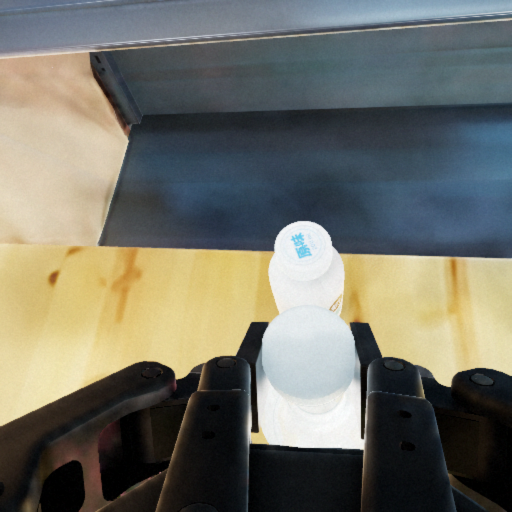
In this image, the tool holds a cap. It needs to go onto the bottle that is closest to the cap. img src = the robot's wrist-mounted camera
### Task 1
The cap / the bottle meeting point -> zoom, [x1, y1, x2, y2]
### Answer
[250, 300, 410, 460]
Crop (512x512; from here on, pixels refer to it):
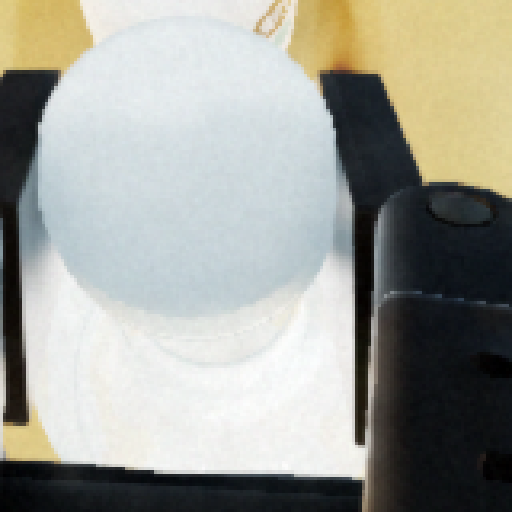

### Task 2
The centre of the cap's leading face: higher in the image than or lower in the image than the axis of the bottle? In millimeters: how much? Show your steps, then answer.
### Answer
Bottom at [190, 193], bottle at [209, 272]
Gap along the axis ≈ 35.2 mm
Pushed straight on, it lands at [202, 254]
Its miss has a component of 18.5 px up in the image
Scale that way ≈ 8.09 px/mm
Offset = 18.5 / 8.09 = 2.3 mm
Final answer: 2.3 mm higher

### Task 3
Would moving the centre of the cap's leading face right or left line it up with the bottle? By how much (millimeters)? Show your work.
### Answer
Bottom at [190, 193], bottle at [209, 272]
Gap along the axis ≈ 35.2 mm
Pushed straight on, it lands at [202, 254]
Its miss has a component of 6.8 px left
Scale that way ≈ 7.92 px/mm
Offset = 6.8 / 7.92 = 0.9 mm
Final answer: 0.9 mm right

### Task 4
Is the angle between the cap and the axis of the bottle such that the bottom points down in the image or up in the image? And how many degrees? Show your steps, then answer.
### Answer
Bottom at [190, 193]
10 mm back along its center line: [186, 168]
If it were straight, that would be at [186, 170]
The difference has a component of 1.6 px up in the image
At about 10.17 px/mm, that's 1.6 / 10.17 = 0.2 mm
Its tail end leans asin(0.2 / 10) = 1° that way, so its bottom points down in the image
Final answer: 1 degree down
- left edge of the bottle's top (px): [112, 275]
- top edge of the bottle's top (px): [203, 175]
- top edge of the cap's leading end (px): [183, 56]
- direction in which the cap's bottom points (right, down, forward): [0.16, 0.45, 0.88]
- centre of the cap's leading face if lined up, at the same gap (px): [200, 215]
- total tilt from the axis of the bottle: 1 degree
